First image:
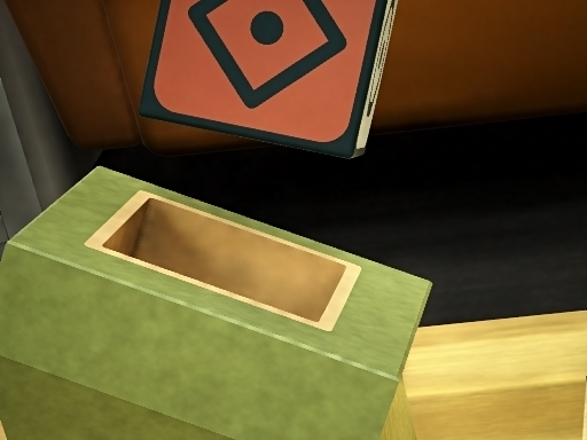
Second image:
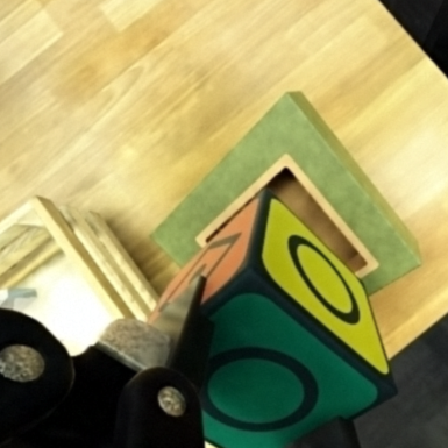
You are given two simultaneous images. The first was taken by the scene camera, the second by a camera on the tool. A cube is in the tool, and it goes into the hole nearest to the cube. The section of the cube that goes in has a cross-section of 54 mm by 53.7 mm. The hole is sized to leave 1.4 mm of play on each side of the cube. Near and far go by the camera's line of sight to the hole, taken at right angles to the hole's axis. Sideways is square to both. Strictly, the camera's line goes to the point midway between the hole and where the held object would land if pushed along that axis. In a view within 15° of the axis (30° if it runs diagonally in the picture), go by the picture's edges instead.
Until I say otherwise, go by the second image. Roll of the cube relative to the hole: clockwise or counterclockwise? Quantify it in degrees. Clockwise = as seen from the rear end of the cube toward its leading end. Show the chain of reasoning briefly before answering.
Across its leading end, its midline runs from (215, 235) to (314, 320)
Matched to the hole, that would run from (215, 234) to (313, 321)
So it's rolled about 1° counterclockwise
=> counterclockwise, 1 degree
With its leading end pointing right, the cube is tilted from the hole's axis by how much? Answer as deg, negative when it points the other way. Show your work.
Leading end at (268, 280)
50 mm back along its center line: (257, 380)
If it were straight, that would be at (215, 370)
The difference has a component of 41.5 px right
At about 3.74 px/mm, that's 41.5 / 3.74 = 11.1 mm
Its rear end leans asin(11.1 / 50) = 13° that way, so its leading end points left
=> -13
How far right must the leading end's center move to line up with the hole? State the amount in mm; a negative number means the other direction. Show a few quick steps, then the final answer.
Leading end at (268, 280), hole at (283, 252)
Gap along the axis ≈ 31.9 mm
Pushed straight in, it lands at (287, 248)
Its miss has a component of 2.2 px right
Scale that way ≈ 2.13 px/mm
Offset = 2.2 / 2.13 = 1.0 mm
=> -1.0
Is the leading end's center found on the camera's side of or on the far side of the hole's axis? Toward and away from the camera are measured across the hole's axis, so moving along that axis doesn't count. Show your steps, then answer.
The second image: leading end at (268, 280), hole at (283, 252)
The first image: leading end at (255, 137), hole at (229, 256)
Let g be the gap along the axis, d the offset away from the second image's camera, and s the offset to the right in the second image
s ≈ 1.0 mm
In the second image it looks 12.6 mm out along the axis: 0.47 g + 0.88 d - 0.01 s = 12.6
In the first image it looks 30.7 mm out along the axis: 0.96 g + 0.07 d + 0.28 s = 30.7
Solving: g = 31.9 mm, d = -2.7 mm
=> camera's side
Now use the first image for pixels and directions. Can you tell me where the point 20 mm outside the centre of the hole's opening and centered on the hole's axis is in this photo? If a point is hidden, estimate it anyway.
(253, 184)
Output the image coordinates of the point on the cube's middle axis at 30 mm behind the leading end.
(278, 20)
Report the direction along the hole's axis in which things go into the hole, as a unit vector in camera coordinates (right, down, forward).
[-0.30, 0.92, 0.26]
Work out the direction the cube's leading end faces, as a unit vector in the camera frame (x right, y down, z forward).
[-0.20, 0.98, 0.06]
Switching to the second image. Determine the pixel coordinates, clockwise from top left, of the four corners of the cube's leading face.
(170, 278), (266, 185), (365, 283), (270, 353)
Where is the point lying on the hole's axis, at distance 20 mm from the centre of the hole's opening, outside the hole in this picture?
(271, 271)
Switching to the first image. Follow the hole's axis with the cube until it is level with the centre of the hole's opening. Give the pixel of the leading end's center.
(218, 252)
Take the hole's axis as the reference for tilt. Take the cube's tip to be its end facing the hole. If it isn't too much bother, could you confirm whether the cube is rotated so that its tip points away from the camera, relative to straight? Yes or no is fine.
No
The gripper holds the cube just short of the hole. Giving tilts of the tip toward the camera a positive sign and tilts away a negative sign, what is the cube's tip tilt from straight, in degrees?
+12°
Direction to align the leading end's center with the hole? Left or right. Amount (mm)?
right, 3.1 mm
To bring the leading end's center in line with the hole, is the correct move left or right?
right
